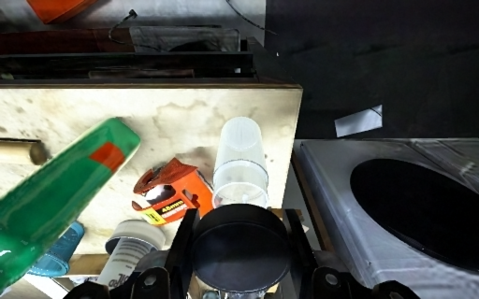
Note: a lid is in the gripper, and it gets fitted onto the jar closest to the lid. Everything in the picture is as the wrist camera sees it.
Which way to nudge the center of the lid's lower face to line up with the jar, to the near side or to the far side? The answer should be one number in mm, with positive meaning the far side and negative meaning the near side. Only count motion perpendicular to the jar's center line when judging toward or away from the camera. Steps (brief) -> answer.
Leading end at [240, 241], jar at [240, 202]
Gap along the axis ≈ 34.6 mm
Pushed straight on, it lands at [241, 193]
Its miss has a component of 9.2 px to the near side
Scale that way ≈ 0.98 px/mm
Offset = 9.2 / 0.98 = 9.4 mm
Answer: 9.4
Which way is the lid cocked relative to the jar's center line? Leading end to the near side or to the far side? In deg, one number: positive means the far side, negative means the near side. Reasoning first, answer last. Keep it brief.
Leading end at [240, 241]
10 mm back along its center line: [240, 257]
If it were straight, that would be at [240, 260]
The difference has a component of 2.0 px to the near side
At about 1.03 px/mm, that's 2.0 / 1.03 = 1.9 mm
Its rear end leans asin(1.9 / 10) = 11° that way, so its leading end points to the far side
Answer: 11
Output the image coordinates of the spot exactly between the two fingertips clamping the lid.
[240, 218]
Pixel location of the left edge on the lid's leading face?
[193, 240]
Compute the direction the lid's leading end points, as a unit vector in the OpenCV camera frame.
[0.01, -0.38, 0.92]
